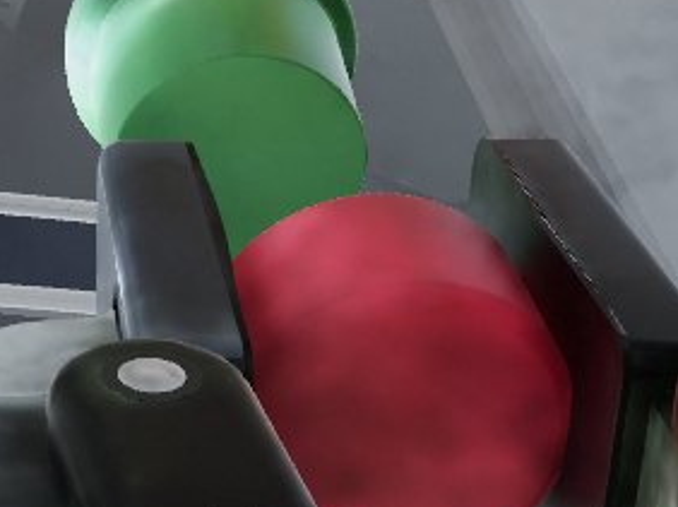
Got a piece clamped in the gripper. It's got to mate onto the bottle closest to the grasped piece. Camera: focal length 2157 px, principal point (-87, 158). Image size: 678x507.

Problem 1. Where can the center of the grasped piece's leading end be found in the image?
(360, 337)
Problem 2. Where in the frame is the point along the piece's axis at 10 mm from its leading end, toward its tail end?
(390, 413)
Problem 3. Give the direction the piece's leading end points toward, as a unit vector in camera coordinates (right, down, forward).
[-0.02, -0.44, 0.90]
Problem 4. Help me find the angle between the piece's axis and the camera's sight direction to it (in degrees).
33
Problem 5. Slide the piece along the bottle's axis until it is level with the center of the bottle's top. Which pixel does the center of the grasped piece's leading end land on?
(310, 173)
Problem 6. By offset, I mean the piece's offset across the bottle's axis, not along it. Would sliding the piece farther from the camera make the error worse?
Yes
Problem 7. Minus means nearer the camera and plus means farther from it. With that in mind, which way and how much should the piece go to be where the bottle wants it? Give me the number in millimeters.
-2 mm
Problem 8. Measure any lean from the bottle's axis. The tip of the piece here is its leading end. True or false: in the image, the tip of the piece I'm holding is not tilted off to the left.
False
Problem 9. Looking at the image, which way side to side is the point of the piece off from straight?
Left
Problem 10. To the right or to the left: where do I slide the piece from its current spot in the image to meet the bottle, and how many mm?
To the left, 6 mm
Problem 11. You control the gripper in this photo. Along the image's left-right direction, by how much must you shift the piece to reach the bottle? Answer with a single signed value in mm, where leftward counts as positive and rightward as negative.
+6 mm
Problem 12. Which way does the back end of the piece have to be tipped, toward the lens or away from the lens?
Away from the lens
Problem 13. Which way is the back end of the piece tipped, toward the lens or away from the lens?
Toward the lens
